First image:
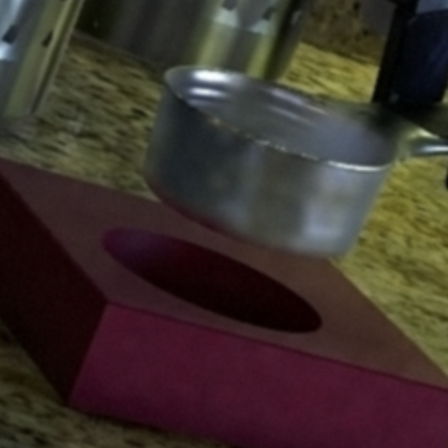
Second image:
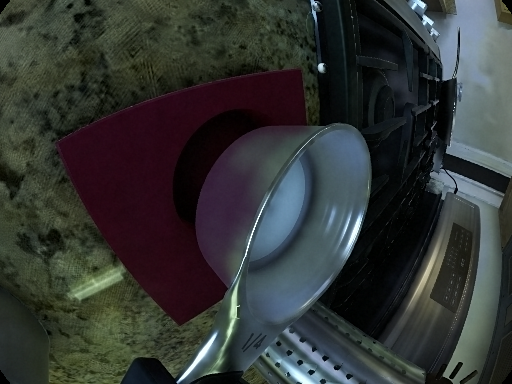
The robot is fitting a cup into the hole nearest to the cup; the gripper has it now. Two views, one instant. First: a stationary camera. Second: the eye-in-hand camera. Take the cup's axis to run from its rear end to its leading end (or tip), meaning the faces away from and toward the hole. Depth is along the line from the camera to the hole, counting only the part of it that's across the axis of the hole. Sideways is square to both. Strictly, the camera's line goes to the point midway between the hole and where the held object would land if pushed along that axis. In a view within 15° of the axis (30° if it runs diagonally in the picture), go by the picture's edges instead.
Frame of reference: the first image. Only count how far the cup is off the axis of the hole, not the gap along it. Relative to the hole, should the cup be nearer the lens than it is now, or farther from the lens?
Nearer
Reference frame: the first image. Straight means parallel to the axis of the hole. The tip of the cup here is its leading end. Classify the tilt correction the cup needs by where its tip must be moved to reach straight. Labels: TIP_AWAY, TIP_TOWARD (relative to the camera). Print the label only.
TIP_TOWARD
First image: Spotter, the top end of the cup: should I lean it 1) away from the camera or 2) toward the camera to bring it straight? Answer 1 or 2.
1
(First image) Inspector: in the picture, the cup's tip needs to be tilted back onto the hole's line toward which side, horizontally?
Left
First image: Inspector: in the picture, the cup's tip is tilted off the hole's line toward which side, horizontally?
Right
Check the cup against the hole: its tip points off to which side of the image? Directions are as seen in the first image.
Right
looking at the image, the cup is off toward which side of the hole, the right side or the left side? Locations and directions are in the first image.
the right side
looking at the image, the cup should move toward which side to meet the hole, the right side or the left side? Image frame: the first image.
the left side
